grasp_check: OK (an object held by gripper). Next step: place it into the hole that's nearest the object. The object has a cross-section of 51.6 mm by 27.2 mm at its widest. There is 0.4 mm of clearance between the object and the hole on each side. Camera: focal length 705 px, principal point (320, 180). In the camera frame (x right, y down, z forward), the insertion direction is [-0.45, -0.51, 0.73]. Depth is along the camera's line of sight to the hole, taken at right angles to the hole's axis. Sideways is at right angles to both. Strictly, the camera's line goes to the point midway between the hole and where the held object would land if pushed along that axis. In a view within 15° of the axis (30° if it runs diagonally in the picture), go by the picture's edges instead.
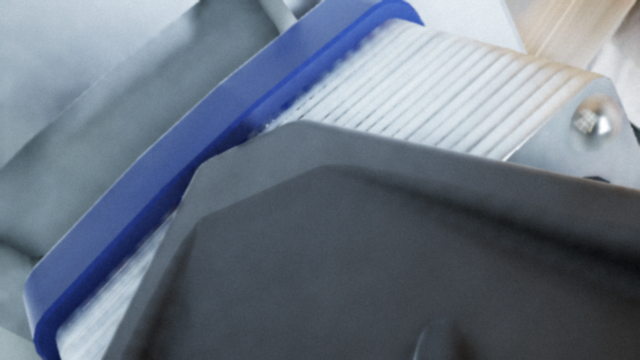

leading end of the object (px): (246, 192)
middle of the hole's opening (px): (149, 178)
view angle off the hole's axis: 35°
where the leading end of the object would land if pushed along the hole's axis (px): (225, 164)
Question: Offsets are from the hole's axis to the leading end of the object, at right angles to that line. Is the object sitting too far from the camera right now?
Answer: Yes
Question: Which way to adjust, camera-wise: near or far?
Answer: Near.
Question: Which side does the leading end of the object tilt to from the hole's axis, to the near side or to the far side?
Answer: far side
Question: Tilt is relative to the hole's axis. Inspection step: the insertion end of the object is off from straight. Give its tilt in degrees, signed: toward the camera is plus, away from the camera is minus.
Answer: -10°
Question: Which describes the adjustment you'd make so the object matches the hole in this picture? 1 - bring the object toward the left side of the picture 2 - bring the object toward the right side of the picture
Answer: 1
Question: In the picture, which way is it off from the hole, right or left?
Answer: right
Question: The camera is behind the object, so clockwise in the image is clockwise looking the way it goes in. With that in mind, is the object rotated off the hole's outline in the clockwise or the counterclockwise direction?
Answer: It's rotated off in the clockwise direction.
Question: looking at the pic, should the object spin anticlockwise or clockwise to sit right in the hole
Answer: anticlockwise
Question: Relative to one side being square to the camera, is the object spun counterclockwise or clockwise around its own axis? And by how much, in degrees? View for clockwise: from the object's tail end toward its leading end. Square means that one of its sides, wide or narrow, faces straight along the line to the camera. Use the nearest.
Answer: clockwise, 3°
